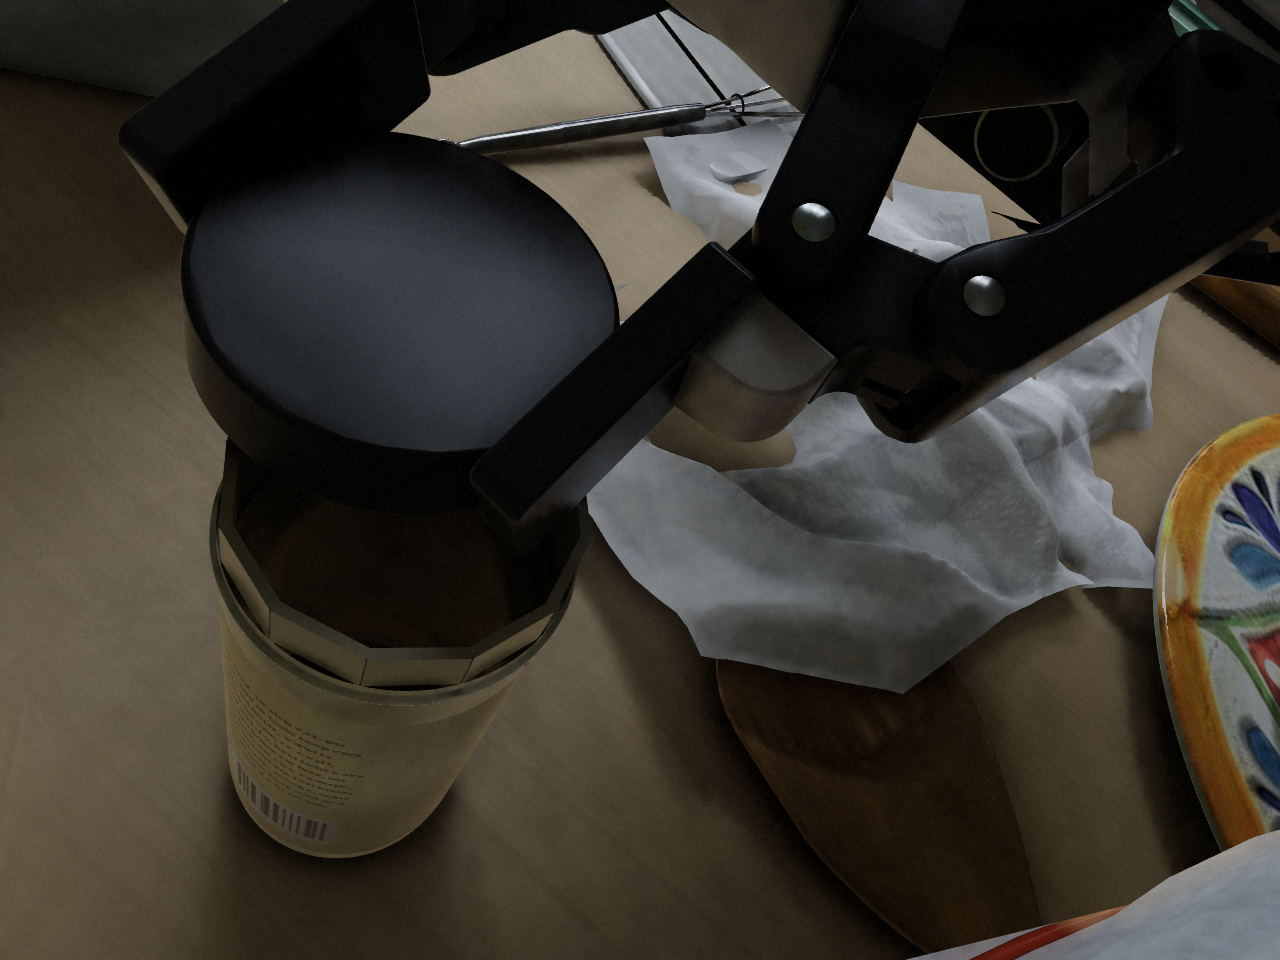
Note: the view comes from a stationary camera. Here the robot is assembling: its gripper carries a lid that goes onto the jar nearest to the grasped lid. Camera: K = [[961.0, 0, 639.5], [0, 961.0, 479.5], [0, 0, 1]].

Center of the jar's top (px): [416, 490]
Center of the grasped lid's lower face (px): [404, 340]
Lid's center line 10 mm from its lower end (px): [415, 287]
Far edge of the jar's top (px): [446, 352]
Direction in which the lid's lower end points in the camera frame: [-0.32, 0.51, 0.80]
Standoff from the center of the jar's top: 4.8 mm
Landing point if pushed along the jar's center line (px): [399, 364]
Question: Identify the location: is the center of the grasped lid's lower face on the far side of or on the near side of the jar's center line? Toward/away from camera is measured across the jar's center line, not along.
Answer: Far side
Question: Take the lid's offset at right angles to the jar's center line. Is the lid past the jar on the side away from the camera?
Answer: Yes
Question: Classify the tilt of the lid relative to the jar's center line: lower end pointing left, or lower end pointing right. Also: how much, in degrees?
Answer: 0°
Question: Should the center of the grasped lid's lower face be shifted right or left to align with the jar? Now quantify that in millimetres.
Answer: 5.4 mm right
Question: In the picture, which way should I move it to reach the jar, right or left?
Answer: right
